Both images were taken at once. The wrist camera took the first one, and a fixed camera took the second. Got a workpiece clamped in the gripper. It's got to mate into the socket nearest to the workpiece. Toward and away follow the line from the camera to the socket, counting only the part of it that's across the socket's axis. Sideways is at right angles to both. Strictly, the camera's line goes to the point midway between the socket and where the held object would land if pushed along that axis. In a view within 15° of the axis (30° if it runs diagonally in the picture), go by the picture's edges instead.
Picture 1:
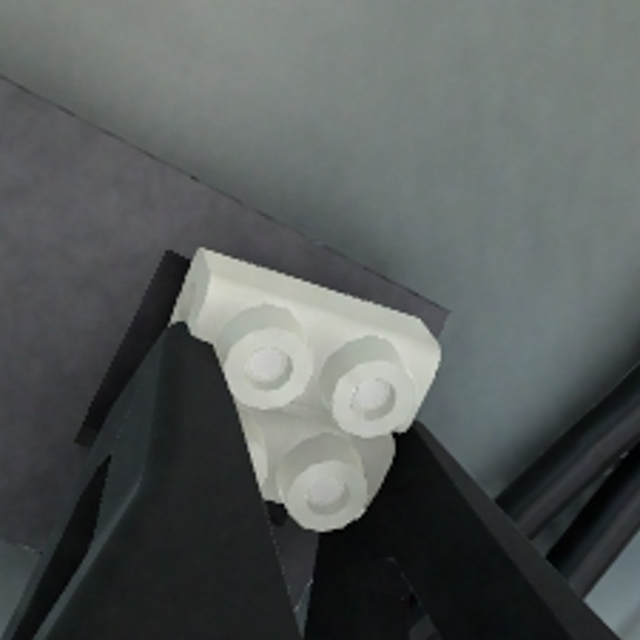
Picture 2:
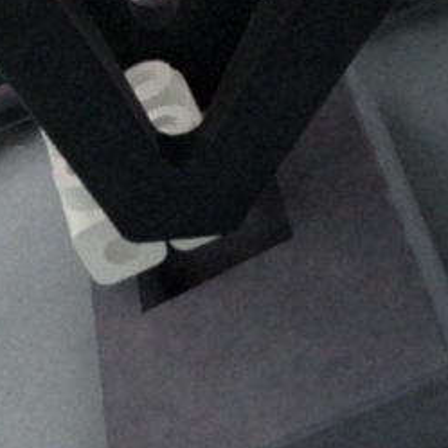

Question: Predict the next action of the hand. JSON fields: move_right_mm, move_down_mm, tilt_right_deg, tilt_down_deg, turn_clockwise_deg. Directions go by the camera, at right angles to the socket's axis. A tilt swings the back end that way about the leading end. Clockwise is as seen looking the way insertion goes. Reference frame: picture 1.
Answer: {"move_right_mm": -4.2, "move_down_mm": 3.5, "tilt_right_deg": 3, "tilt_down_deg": -13, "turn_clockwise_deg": 8}
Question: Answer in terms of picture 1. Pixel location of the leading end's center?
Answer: [273, 367]
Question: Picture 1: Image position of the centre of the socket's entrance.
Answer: [227, 394]
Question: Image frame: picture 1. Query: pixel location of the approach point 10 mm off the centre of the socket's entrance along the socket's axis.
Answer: [246, 419]
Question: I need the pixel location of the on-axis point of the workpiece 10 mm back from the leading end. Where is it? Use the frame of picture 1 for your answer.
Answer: [290, 412]
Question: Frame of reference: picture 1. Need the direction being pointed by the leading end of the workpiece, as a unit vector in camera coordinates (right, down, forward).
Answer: [-0.19, -0.45, 0.87]
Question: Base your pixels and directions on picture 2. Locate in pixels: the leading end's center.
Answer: [153, 198]
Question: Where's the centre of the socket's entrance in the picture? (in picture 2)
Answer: [200, 206]
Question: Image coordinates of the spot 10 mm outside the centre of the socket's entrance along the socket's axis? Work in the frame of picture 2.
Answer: [159, 163]
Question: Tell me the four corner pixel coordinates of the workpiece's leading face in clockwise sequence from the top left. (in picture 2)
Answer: [69, 177], [199, 117], [248, 223], [101, 289]
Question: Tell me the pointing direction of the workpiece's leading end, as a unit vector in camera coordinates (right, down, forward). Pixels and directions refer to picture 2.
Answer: [0.38, 0.67, 0.64]
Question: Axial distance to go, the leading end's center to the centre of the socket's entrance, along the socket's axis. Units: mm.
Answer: 3 mm
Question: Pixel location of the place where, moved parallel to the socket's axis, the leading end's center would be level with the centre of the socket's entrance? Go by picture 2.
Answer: [166, 212]
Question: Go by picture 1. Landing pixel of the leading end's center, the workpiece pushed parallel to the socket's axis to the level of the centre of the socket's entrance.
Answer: [265, 360]
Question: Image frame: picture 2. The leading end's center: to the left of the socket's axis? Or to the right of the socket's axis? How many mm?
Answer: left, 4 mm
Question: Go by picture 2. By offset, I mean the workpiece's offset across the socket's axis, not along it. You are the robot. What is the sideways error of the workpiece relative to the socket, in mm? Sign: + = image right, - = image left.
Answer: -4 mm
